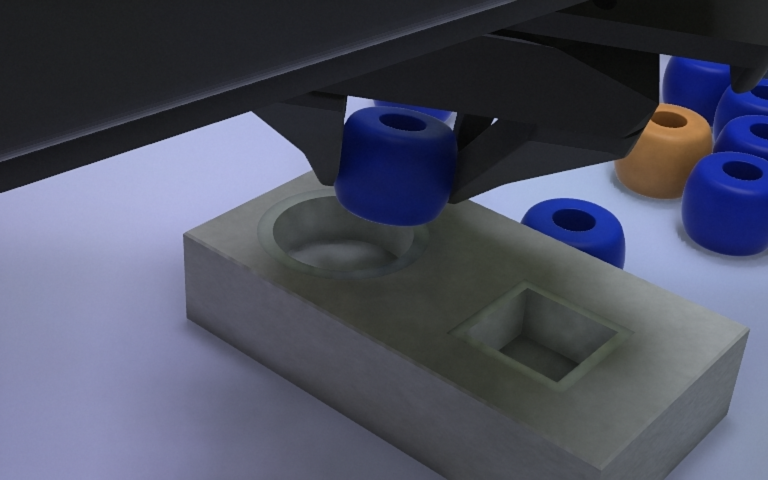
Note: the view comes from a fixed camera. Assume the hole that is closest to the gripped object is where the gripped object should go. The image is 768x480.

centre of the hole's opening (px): (343, 231)
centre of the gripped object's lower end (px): (387, 207)
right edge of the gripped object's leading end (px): (439, 215)
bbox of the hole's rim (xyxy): [272, 195, 413, 270]
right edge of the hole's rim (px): (413, 235)
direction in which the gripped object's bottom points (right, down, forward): [-0.16, 0.90, 0.40]
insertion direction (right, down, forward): [-0.05, 0.84, 0.53]
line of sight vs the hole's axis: 58 deg
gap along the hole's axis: 7 mm
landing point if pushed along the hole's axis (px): (385, 233)
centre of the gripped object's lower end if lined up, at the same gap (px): (344, 205)
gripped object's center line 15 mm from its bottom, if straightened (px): (391, 150)
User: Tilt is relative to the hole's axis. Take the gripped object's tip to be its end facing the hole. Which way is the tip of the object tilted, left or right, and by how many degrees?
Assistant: Left, 6 degrees
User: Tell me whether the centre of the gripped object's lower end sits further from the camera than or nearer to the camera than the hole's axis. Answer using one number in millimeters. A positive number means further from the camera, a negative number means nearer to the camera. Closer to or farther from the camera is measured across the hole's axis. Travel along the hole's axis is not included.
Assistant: 0
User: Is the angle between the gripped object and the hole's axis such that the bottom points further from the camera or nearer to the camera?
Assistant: nearer
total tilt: 10 deg
